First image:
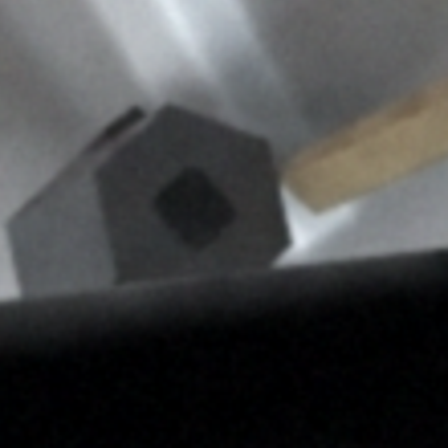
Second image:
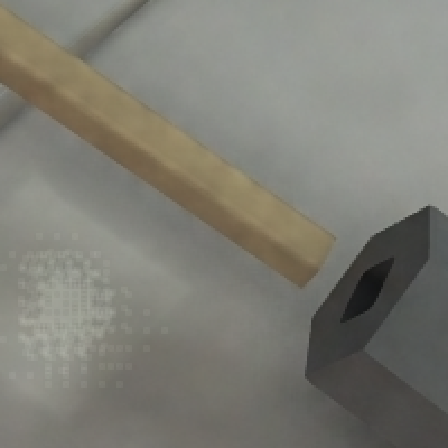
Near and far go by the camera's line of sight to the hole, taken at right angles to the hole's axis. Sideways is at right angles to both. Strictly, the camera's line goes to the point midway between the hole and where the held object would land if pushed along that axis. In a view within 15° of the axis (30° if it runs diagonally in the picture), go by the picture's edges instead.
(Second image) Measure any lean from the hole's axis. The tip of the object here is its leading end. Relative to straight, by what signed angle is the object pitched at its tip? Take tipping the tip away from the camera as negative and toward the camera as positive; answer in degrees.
+9°
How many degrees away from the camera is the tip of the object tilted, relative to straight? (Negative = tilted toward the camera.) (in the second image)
-9°
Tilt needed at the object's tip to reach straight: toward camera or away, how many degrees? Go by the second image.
Away, 9°
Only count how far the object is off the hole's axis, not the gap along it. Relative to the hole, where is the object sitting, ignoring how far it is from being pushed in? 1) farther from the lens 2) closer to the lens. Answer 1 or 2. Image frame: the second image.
1
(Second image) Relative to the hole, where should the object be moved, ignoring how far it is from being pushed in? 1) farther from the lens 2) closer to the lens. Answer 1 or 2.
2
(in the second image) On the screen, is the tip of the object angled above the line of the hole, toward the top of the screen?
Yes
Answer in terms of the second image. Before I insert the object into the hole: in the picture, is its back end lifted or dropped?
Dropped
